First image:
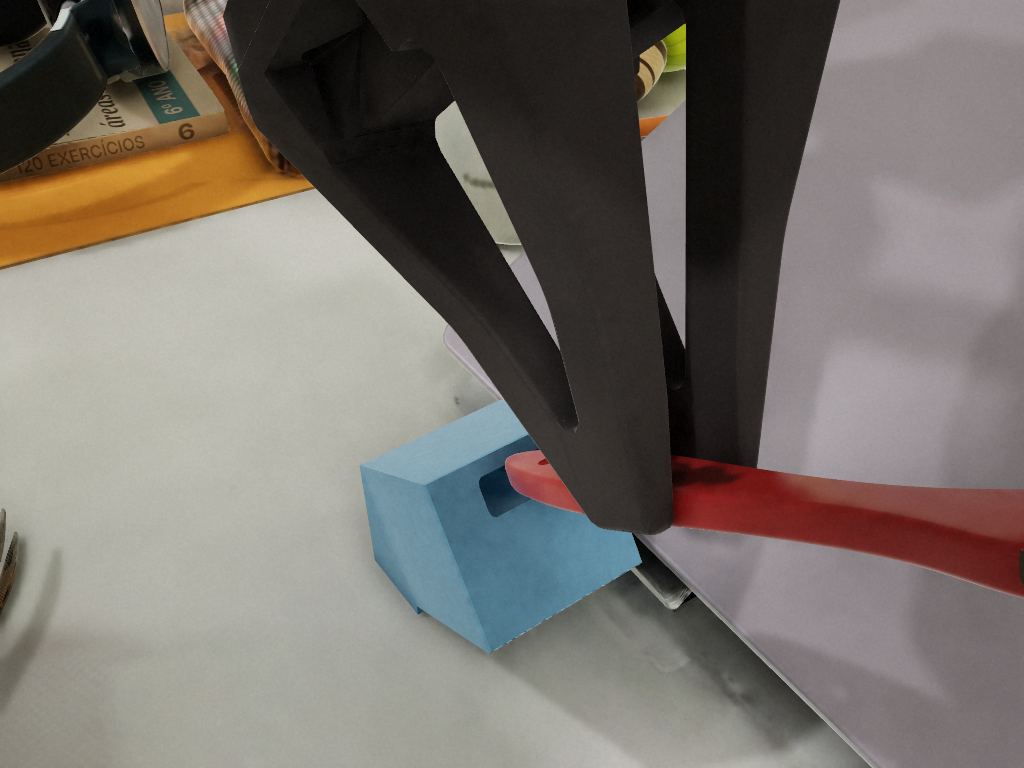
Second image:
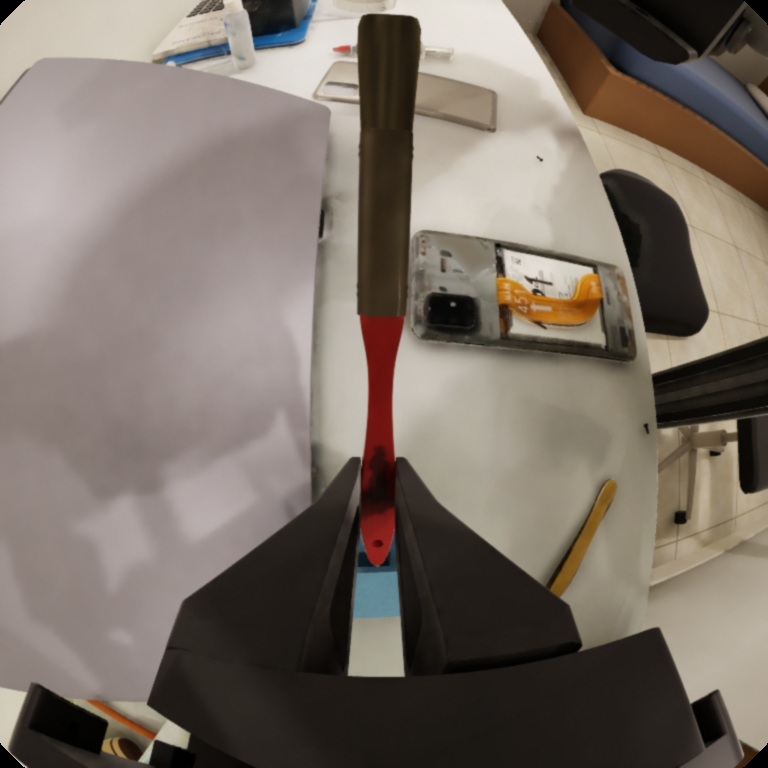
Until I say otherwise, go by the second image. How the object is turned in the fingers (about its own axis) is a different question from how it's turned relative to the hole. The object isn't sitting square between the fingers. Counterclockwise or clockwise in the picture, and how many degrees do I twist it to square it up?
Clockwise, 3°
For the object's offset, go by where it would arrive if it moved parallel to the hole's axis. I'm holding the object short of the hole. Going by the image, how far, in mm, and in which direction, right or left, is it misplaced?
1.8 mm, right
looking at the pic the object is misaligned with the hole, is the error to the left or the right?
to the right
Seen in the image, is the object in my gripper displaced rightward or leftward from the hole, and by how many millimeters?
Rightward, 1.8 mm
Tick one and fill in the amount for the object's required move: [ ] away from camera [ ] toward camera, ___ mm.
Away from camera, 3.1 mm
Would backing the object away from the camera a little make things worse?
No
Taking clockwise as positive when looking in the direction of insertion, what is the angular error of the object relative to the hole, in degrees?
2°
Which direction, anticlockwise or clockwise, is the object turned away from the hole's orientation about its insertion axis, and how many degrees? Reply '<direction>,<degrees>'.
clockwise,2
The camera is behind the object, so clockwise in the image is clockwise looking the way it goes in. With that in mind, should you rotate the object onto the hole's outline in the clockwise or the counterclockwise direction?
Rotate it in the counterclockwise direction.
